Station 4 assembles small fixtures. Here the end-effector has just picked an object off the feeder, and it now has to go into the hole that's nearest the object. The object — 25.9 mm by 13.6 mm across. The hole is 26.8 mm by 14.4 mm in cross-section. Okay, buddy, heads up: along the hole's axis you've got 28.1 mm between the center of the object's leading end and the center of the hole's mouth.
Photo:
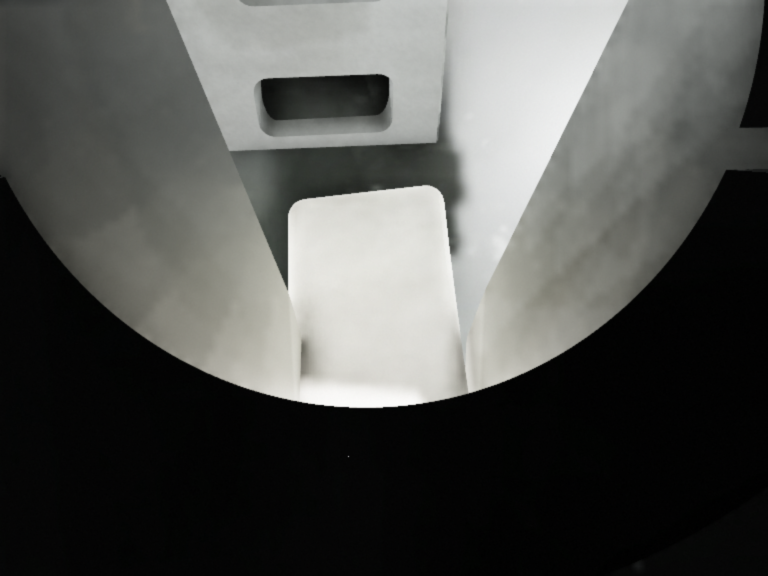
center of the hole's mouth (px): (324, 106)
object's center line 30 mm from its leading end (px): (379, 374)
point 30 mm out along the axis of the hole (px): (325, 224)
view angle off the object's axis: 56.0 deg
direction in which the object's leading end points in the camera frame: [-0.07, -0.89, 0.46]
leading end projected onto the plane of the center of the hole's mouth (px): (361, 98)
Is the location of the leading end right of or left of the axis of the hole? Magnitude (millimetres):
right, 7 mm
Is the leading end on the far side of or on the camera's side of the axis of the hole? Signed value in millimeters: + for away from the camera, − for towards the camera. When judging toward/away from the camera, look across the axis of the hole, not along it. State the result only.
-2
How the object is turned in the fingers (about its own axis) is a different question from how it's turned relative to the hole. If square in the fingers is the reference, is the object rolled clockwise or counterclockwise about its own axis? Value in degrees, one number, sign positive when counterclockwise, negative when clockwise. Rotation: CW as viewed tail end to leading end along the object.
6.9
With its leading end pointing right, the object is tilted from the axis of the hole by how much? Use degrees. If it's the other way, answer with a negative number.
-1.0
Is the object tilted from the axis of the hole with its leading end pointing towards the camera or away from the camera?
towards
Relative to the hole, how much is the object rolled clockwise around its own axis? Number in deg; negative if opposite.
-6.6
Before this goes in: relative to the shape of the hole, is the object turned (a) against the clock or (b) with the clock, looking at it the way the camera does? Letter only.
a
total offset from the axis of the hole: 7 mm
